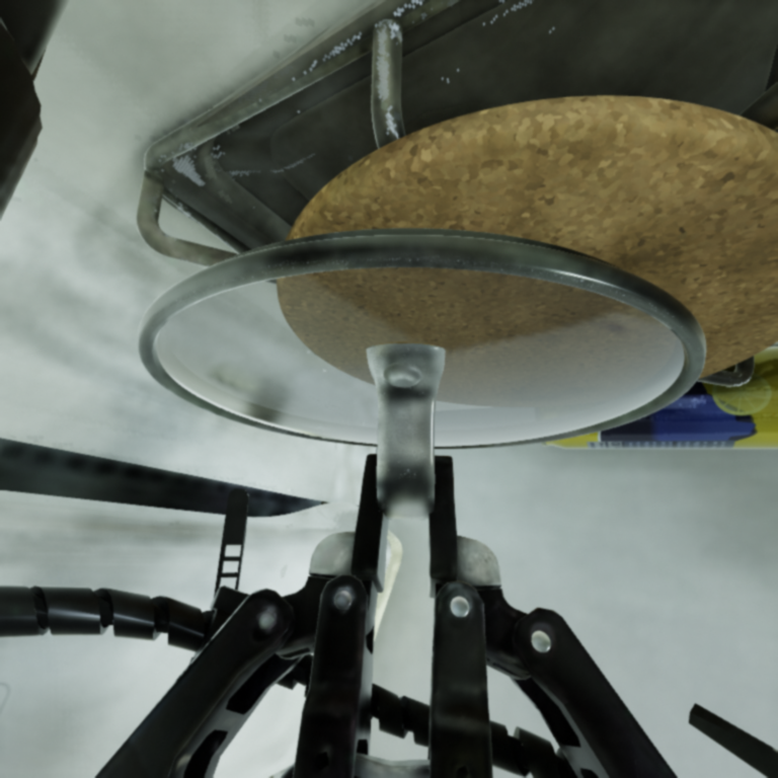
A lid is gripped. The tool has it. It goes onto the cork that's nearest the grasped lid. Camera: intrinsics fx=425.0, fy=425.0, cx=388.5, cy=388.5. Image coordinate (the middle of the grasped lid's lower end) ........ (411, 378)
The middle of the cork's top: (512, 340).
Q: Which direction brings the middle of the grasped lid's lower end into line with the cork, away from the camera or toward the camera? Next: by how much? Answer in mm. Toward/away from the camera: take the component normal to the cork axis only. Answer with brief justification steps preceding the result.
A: Leading end at (411, 378), cork at (512, 340)
Gap along the axis ≈ 22.7 mm
Pushed straight on, it lands at (416, 321)
Its miss has a component of 17.1 px toward the camera
Scale that way ≈ 1.21 px/mm
Offset = 17.1 / 1.21 = 14.1 mm
=> 14.1 mm away
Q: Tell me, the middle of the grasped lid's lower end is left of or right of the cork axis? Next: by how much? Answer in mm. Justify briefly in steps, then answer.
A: Leading end at (411, 378), cork at (512, 340)
Gap along the axis ≈ 22.7 mm
Pushed straight on, it lands at (416, 321)
Its miss has a component of 97.1 px left
Scale that way ≈ 2.67 px/mm
Offset = 97.1 / 2.67 = 36.4 mm
=> 36.4 mm left
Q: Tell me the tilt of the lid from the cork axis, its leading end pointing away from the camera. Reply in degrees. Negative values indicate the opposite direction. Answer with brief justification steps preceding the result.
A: If it were straight, the lid would be seen about 69° from end-on
It's seen about 70° from end-on
Its rear end leans 70 - 69 = 1° away from the camera, so its leading end points toward the camera
=> -1
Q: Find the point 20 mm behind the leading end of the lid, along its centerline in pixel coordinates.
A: (409, 433)
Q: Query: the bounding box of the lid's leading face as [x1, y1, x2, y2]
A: [162, 224, 678, 430]
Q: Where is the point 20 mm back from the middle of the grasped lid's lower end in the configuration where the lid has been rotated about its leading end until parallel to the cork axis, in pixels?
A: (406, 433)
